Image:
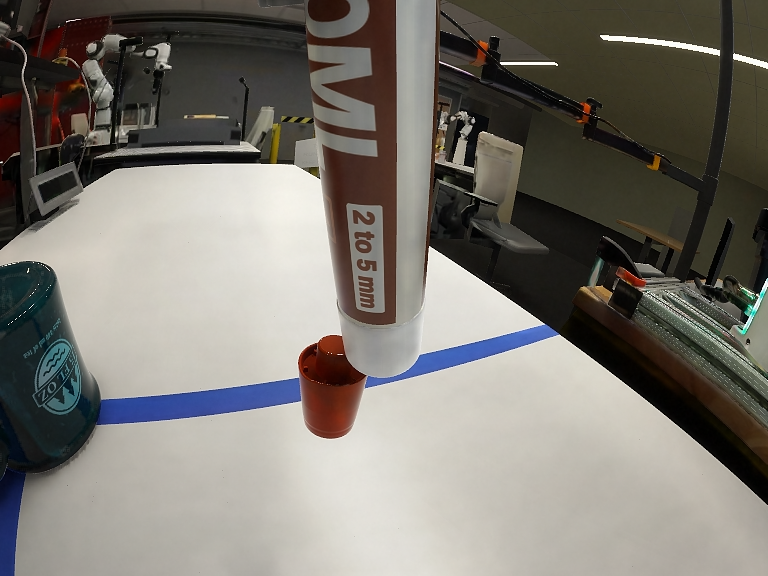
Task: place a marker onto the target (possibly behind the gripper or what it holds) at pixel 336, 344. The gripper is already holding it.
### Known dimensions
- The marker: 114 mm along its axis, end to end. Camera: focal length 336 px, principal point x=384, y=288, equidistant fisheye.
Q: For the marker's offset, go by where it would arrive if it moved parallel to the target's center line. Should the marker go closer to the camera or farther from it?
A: Farther
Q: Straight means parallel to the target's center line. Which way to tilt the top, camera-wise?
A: Away from the camera.
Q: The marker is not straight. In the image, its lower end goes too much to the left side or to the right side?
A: right
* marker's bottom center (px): x=382, y=346
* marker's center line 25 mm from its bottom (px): x=379, y=261
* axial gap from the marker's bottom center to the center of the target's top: 3.4 mm
